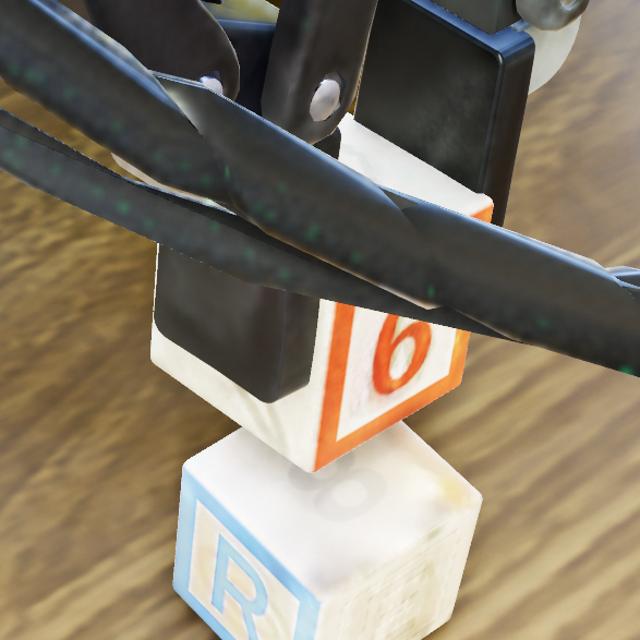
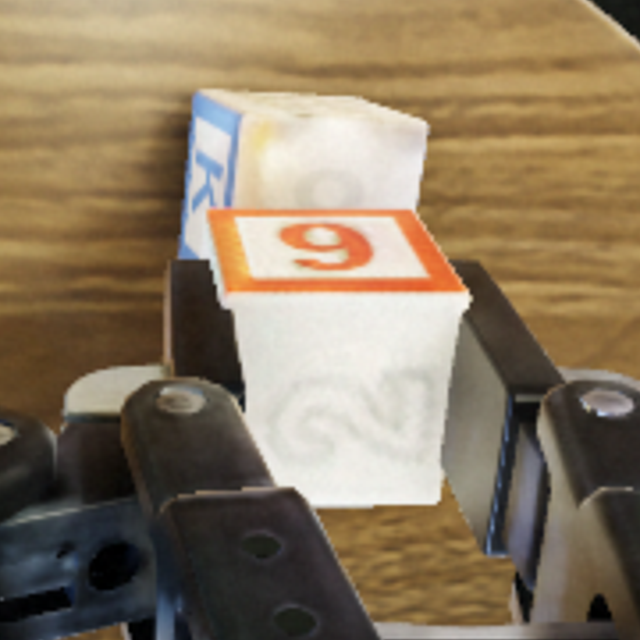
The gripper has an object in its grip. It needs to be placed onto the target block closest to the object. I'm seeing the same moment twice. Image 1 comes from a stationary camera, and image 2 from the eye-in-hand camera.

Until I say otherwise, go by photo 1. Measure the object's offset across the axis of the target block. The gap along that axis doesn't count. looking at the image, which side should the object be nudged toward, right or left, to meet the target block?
right
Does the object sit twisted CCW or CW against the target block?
It sits twisted 4° CCW.
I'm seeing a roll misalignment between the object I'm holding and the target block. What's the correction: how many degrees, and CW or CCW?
4° CW
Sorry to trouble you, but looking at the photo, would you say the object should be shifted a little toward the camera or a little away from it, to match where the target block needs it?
toward
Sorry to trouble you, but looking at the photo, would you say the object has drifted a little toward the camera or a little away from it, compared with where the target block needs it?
away
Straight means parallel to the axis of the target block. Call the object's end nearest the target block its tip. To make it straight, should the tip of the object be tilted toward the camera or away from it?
The tip should be tilted 11° away from the camera.
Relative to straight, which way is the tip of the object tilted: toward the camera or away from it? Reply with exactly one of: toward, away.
toward
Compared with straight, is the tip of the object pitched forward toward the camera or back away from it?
The tip is pitched forward toward the camera.
